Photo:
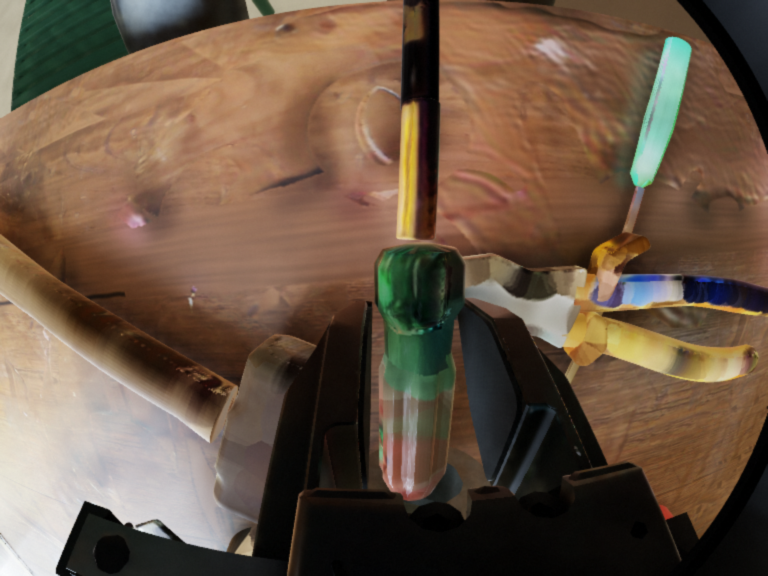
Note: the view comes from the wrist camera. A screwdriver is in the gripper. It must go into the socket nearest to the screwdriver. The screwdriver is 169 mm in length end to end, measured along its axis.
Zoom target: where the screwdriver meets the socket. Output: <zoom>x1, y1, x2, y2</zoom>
<zoom>200, 226, 550, 576</zoom>
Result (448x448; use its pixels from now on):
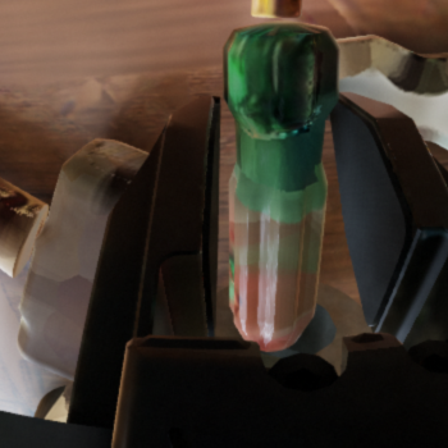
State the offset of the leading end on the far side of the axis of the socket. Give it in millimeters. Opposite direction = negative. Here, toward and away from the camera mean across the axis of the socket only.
-5.4
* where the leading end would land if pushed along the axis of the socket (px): (270, 336)
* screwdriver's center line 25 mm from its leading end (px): (275, 262)
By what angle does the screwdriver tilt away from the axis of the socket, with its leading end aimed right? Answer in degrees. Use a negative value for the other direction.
3.1
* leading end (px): (270, 334)
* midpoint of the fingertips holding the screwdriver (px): (280, 102)
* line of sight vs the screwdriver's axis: 46.8°
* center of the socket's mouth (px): (288, 325)
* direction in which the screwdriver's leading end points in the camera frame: [-0.01, 0.97, 0.23]
